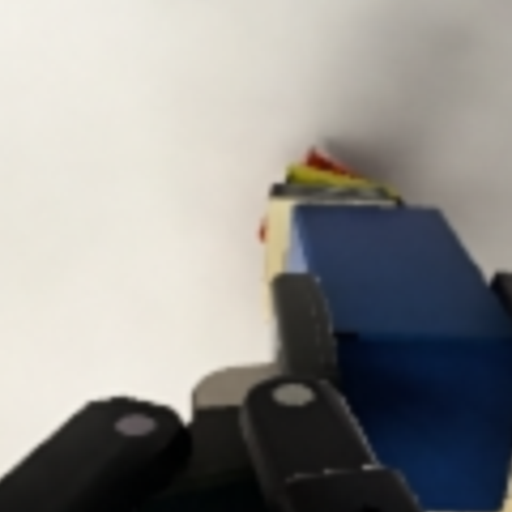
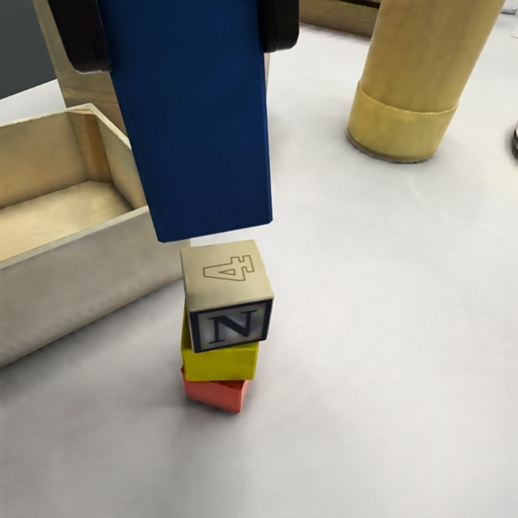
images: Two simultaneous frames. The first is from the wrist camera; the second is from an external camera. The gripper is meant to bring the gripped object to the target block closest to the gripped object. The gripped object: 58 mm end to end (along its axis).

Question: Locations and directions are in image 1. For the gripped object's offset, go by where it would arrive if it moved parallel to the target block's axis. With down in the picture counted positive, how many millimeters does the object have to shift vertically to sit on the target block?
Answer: 4.0 mm

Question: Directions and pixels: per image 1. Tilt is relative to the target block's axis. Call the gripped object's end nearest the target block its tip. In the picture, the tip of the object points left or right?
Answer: left

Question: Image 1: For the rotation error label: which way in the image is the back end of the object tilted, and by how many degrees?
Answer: Right, 5°

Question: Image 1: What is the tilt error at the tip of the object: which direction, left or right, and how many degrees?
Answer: Left, 5°

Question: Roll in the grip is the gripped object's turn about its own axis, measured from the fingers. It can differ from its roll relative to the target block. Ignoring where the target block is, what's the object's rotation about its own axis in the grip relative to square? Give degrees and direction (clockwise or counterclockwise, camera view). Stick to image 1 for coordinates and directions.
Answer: 3° clockwise

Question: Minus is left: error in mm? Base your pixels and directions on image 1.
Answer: 4.7 mm

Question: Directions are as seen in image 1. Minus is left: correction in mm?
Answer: -4.7 mm

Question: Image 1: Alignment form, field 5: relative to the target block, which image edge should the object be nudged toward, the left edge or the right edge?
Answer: Left edge

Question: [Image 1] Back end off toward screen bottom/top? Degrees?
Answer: Toward screen bottom, 11°

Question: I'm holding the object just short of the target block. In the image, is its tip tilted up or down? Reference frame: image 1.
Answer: Up
